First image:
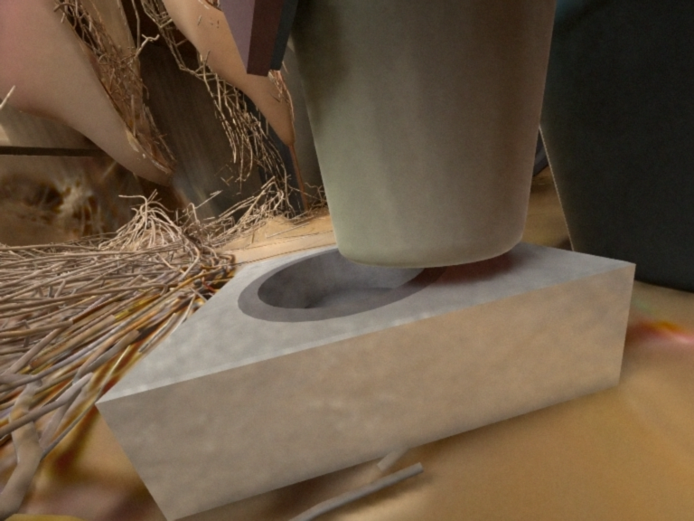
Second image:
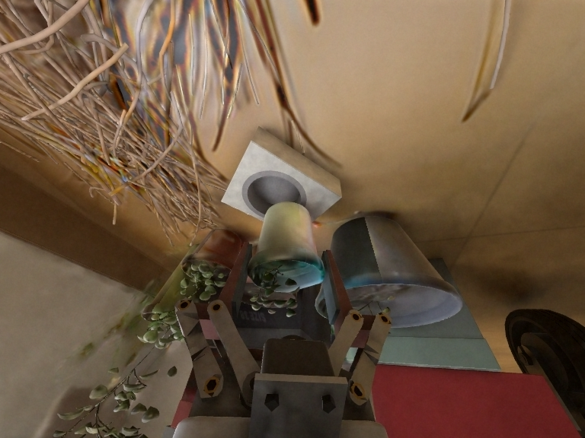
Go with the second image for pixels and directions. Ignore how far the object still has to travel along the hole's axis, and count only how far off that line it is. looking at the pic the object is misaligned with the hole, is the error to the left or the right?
to the right
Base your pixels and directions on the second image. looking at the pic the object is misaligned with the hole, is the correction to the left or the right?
to the left
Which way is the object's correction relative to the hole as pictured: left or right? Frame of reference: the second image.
Left
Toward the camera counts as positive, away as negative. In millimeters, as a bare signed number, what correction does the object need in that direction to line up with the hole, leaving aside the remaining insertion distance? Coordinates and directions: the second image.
19.4
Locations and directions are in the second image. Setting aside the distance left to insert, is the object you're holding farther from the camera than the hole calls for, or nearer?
Farther
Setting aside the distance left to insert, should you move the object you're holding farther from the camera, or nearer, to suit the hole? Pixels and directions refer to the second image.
Nearer
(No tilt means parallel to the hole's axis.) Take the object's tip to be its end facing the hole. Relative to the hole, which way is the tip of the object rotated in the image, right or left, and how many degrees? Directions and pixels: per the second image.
Left, 5 degrees
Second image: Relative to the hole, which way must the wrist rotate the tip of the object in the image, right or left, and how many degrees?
Right, 5 degrees
